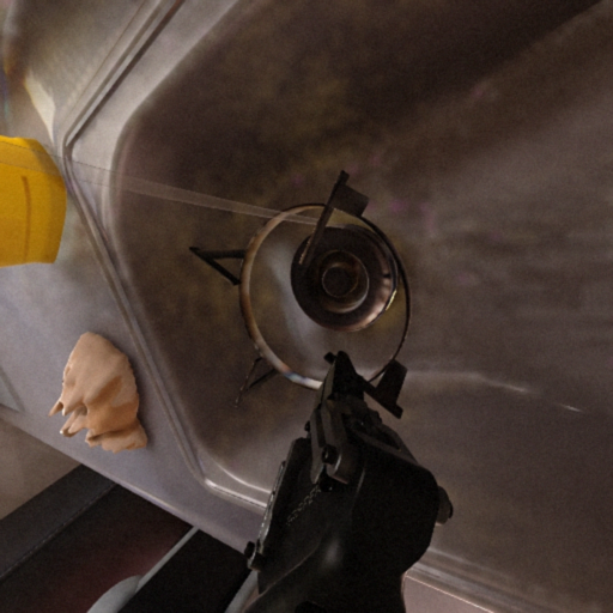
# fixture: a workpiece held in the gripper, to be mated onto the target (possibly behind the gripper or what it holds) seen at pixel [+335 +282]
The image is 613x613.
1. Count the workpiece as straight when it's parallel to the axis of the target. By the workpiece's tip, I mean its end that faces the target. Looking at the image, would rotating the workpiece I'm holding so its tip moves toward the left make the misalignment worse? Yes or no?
No
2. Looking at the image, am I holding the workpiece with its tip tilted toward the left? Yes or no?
No
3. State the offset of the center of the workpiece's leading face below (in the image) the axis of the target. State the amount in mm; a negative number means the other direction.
1.1
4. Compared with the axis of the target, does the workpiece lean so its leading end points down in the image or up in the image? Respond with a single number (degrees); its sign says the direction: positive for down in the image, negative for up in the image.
5
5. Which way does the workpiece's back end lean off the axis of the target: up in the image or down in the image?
Up
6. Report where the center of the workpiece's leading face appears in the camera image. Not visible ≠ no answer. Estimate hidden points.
(315, 301)
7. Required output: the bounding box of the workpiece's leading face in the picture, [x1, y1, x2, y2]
[247, 205, 411, 385]
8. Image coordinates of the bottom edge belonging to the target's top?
(333, 321)
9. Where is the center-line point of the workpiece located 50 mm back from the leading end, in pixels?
(287, 313)
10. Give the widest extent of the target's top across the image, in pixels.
86 px
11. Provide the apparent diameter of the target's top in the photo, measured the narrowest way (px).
78 px
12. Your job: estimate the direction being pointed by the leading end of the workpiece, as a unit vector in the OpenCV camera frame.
[0.50, -0.21, 0.84]
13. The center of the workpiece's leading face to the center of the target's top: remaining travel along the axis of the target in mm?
Can't tell exactly from this far: probably 75 to 109 mm. A closer look would help.
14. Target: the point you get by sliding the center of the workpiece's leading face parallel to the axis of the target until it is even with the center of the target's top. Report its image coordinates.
(341, 284)
